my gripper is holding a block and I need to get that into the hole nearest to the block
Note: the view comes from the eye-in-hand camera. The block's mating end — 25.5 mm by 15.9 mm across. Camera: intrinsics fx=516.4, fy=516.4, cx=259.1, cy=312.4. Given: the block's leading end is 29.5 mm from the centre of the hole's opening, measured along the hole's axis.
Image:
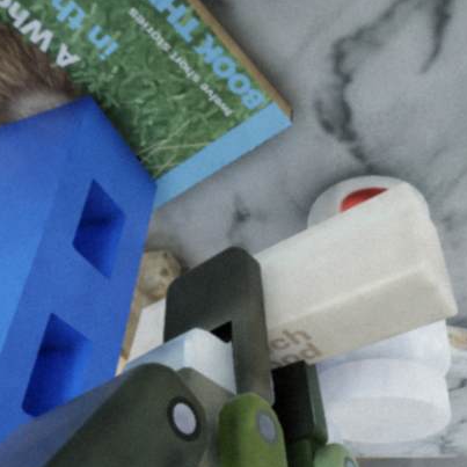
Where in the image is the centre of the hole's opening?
[60, 373]
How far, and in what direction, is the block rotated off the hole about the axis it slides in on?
9 degrees clockwise
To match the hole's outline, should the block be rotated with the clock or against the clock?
against
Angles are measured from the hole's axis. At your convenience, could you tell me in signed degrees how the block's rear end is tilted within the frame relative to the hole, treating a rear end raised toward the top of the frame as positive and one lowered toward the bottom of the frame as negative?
+13°
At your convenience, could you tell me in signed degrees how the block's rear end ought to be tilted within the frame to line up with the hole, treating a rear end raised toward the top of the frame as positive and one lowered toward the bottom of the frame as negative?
-13°
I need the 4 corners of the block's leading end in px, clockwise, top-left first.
[141, 307], [181, 338], [164, 416], [118, 387]
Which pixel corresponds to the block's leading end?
[152, 360]
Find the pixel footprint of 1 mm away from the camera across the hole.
2.6
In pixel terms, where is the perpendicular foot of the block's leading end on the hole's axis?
[152, 361]
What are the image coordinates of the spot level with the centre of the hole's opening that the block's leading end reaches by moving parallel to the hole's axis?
[61, 372]
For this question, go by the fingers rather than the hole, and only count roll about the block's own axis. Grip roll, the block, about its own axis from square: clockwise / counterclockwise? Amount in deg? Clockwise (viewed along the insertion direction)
Clockwise, 6 degrees
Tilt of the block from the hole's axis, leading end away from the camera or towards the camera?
Away
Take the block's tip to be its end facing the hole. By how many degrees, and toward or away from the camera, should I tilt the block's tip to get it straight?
11 degrees, toward the camera.
